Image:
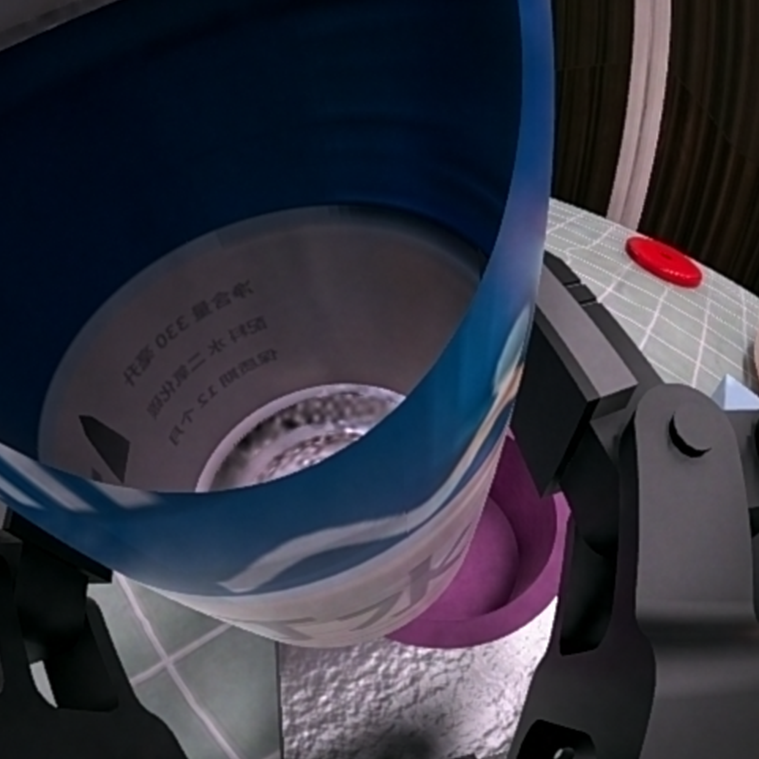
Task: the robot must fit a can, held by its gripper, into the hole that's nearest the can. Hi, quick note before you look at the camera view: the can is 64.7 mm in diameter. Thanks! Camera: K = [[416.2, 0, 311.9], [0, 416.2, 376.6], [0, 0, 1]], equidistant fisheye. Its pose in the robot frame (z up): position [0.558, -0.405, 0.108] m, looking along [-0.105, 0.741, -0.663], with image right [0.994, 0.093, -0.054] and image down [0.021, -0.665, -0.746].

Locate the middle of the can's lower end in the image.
(333, 516)
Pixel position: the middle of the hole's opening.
(443, 500)
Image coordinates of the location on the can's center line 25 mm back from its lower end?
(310, 467)
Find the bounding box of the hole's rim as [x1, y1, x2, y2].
[319, 411, 556, 620]
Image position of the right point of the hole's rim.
(556, 515)
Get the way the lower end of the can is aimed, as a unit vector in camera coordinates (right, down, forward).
[0.22, 0.65, 0.73]
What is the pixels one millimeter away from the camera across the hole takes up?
3.1
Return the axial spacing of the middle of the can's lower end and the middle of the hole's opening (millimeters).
8.4 mm
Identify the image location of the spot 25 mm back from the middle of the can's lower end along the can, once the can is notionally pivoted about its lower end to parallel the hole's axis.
(331, 453)
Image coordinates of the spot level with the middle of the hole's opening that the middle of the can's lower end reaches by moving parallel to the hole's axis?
(334, 532)
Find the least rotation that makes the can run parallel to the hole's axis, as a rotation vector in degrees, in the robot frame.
[-7, 9, 0]
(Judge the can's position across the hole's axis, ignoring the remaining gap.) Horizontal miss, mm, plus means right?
-26.8 mm
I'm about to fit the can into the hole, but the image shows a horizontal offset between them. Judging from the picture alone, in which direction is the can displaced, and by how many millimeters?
Left, 26.8 mm.
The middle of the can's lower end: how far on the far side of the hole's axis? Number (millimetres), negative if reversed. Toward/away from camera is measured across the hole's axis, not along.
-15.4
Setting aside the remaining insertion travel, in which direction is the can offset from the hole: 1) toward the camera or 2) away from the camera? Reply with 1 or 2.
1
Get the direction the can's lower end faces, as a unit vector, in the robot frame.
[0.15, 0.12, -0.98]
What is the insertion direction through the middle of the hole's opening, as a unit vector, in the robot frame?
[0.00, 0.00, -1.00]
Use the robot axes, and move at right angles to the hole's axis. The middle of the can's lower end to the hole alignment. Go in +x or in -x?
+x
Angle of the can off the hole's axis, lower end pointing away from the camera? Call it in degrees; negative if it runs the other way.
9
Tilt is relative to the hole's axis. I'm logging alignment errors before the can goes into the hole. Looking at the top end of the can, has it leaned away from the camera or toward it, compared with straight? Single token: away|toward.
toward
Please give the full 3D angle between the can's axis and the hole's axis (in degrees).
11°
